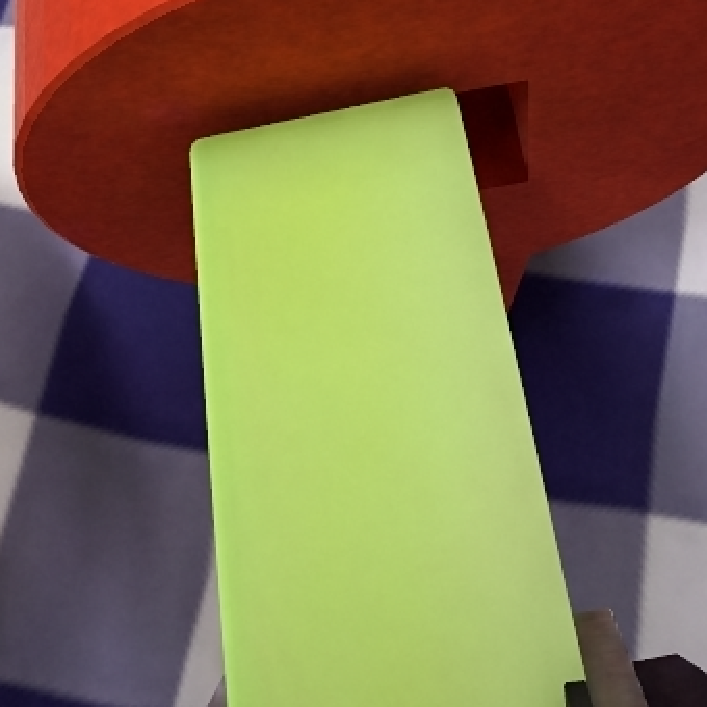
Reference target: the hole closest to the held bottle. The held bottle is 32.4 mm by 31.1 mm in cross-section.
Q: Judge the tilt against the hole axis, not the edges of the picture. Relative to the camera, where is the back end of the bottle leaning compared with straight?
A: Toward the camera

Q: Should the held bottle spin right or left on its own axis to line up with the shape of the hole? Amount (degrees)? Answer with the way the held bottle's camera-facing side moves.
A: 0 degrees

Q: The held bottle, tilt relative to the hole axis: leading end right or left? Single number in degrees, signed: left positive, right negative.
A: 1

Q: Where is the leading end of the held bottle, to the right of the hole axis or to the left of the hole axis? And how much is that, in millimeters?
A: left, 9.0 mm

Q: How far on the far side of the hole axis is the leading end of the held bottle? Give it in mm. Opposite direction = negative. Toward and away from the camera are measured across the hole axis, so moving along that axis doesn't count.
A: -6.9
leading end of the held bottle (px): [341, 166]
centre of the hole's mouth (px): [409, 156]
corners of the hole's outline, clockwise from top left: [265, 127], [528, 80], [530, 181], [307, 221]
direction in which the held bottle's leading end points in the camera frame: [-0.16, -0.80, 0.58]
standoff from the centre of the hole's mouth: 3.1 mm
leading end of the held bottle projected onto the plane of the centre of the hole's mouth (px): [338, 144]
